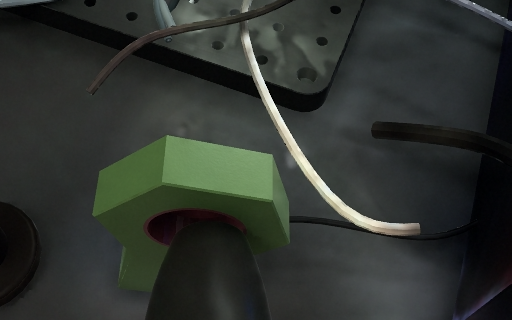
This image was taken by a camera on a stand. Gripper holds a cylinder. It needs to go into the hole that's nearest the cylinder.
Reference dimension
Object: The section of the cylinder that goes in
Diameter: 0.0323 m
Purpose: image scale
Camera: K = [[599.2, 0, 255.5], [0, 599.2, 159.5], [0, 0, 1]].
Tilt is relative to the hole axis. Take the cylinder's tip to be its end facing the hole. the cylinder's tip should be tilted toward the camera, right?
yes
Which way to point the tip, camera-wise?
Toward the camera.
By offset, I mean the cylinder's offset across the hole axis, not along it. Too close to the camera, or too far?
Too close.
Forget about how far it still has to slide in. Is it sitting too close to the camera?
Yes
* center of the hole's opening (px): [195, 231]
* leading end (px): [210, 240]
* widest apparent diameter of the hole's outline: 95 px
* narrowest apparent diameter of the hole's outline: 39 px
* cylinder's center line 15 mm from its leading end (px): [209, 279]
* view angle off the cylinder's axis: 56 degrees
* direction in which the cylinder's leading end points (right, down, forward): [-0.03, -0.74, 0.67]
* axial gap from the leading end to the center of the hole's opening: 4.0 mm
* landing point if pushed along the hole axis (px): [210, 229]
